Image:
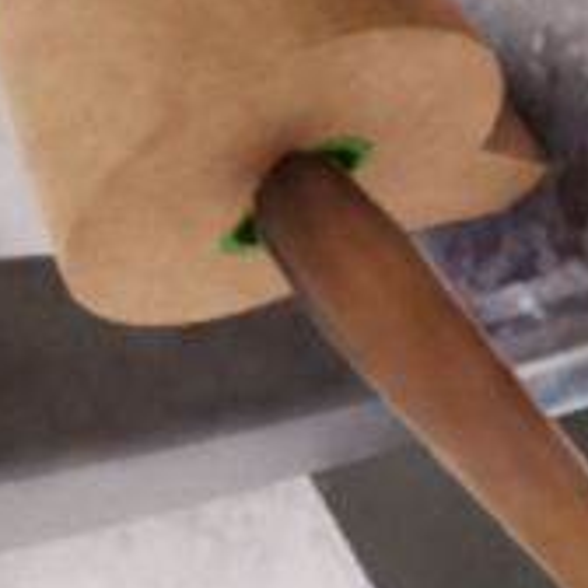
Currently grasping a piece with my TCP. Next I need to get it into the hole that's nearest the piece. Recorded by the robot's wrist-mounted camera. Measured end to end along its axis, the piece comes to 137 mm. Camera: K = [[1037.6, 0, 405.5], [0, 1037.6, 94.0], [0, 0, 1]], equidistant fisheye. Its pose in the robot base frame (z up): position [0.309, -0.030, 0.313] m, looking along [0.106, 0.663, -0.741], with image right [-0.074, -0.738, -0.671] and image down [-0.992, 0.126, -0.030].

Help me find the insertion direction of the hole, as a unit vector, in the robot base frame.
[0.83, 0.56, 0.00]
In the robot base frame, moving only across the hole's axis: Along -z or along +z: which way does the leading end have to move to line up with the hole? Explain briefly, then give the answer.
Move right ≈ 1.1 mm, along [0.41, -0.61, -0.68]
Move farther from the camera ≈ 14.8 mm, along [-0.38, 0.57, -0.73]
z: 1.1 × -0.68 + 14.8 × -0.73 = -11.6 mm
Answer: -z
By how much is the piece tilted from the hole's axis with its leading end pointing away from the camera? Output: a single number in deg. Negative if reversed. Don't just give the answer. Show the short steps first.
If it were straight, the piece would be seen about 63° from end-on
It's seen about 66° from end-on
Its rear end leans 66 - 63 = 3° farther from the camera, so its leading end points closer to the camera
Answer: -3
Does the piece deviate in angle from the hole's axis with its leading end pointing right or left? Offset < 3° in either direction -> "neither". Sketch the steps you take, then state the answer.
Leading end at [271, 169]
50 mm back along its center line: [493, 434]
If it were straight, that would be at [436, 470]
The difference has a component of 67.9 px right
At about 7.62 px/mm, that's 67.9 / 7.62 = 8.9 mm
Its rear end leans asin(8.9 / 50) = 10° that way, so its leading end points left
Answer: Left
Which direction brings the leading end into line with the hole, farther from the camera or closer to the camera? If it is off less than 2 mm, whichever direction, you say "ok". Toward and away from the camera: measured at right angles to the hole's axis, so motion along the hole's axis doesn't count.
Farther
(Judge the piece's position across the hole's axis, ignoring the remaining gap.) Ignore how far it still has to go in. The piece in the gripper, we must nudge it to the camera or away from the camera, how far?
Away from the camera, 14.8 mm.
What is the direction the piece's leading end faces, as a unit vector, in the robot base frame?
[0.76, 0.63, 0.16]
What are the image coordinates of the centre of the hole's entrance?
[294, 198]
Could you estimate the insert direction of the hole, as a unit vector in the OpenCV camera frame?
[-0.47, -0.75, 0.46]
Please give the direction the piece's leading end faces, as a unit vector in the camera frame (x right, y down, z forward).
[-0.63, -0.68, 0.38]
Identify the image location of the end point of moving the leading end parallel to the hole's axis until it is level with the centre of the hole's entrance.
[268, 164]
